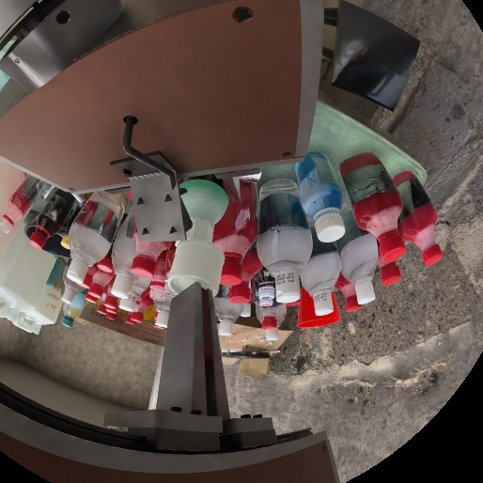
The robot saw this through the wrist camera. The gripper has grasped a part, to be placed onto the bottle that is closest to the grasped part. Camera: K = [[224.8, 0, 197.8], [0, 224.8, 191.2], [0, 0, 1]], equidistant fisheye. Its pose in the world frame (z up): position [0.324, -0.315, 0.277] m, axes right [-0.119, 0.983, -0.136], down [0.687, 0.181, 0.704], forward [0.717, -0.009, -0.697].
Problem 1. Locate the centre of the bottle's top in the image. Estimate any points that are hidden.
(192, 247)

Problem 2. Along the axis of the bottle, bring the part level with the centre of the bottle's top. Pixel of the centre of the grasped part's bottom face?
(202, 240)

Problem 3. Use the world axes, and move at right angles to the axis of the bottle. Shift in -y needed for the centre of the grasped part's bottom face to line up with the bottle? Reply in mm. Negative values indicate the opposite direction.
5.3

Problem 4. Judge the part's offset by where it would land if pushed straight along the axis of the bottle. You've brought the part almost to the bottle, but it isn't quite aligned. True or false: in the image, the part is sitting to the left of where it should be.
False

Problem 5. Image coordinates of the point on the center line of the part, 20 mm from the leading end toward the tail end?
(194, 280)

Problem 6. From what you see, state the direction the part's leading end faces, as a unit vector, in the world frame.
[0.14, 0.07, -0.99]

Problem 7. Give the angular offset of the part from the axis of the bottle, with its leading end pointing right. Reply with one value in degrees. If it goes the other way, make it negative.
4

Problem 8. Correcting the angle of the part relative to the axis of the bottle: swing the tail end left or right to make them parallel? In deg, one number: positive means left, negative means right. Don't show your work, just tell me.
-4

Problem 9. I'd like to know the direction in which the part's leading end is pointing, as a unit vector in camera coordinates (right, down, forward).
[0.19, -0.59, 0.79]

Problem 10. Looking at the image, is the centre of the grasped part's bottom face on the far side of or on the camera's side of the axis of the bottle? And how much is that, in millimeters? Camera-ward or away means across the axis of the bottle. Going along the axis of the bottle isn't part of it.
Camera's side, 11.9 mm

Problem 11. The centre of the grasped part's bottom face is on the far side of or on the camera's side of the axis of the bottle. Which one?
Camera's side

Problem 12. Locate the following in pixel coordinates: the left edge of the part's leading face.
(176, 248)

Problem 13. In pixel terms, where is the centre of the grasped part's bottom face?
(200, 253)

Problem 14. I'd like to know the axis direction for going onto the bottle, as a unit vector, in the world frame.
[0.00, 0.00, -1.00]

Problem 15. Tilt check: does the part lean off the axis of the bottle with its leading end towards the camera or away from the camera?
Away

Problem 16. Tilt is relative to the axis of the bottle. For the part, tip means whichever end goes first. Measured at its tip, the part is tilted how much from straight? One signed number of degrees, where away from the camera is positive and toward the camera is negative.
+8°

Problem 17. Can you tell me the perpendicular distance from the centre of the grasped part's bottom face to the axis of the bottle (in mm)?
13.2 mm
